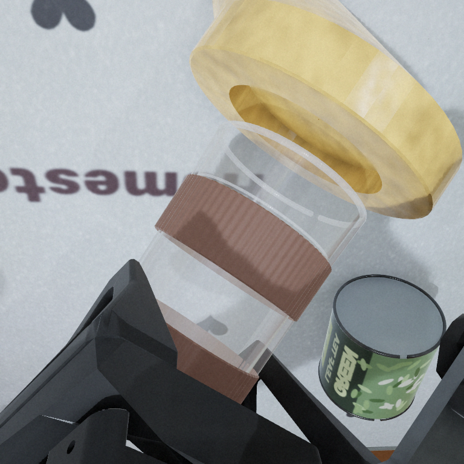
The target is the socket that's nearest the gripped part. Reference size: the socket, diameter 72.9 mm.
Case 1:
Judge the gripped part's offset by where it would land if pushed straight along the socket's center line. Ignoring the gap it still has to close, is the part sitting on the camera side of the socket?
No
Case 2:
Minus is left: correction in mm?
-3.3 mm
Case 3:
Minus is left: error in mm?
3.3 mm
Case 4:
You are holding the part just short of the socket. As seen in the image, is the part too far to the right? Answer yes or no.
Yes
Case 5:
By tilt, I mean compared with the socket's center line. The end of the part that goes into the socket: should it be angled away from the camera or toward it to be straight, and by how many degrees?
Toward the camera, 5.5°
